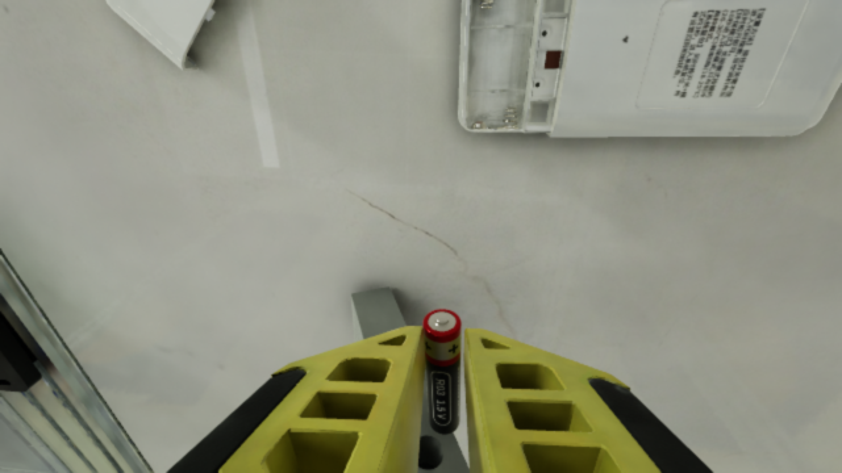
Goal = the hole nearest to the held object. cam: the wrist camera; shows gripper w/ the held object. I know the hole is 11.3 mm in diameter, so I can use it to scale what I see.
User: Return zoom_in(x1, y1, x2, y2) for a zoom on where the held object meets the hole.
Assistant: zoom_in(340, 263, 550, 473)
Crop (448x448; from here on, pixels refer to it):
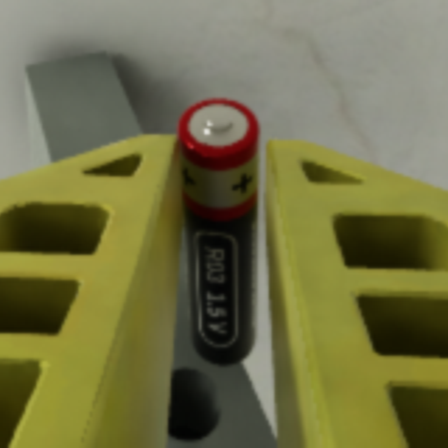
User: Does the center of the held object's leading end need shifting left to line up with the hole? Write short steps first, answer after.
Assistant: Leading end at (223, 335), hole at (187, 403)
Gap along the axis ≈ 15.3 mm
Pushed straight in, it lands at (216, 391)
Its miss has a component of 27.1 px right
Scale that way ≈ 6.21 px/mm
Offset = 27.1 / 6.21 = 4.4 mm
So: Yes
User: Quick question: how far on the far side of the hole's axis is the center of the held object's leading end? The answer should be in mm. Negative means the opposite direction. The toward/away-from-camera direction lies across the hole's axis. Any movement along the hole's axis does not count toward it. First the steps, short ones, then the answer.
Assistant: Leading end at (223, 335), hole at (187, 403)
Gap along the axis ≈ 15.3 mm
Pushed straight in, it lands at (216, 391)
Its miss has a component of 16.5 px to the far side
Scale that way ≈ 6.35 px/mm
Offset = 16.5 / 6.35 = 2.6 mm
So: 2.6
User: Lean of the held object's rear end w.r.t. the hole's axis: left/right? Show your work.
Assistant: Leading end at (223, 335)
30 mm back along its center line: (220, 200)
If it were straight, that would be at (240, 200)
The difference has a component of 20.5 px left
At about 7.59 px/mm, that's 20.5 / 7.59 = 2.7 mm
Its rear end leans asin(2.7 / 30) = 5° that way, so its leading end points right
So: Left
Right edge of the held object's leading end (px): (256, 339)
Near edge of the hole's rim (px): (182, 440)
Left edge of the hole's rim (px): (153, 396)
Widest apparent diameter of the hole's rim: 74 px
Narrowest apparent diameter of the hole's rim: 69 px
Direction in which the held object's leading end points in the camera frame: [0.05, 0.87, 0.50]
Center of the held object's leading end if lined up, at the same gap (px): (192, 347)
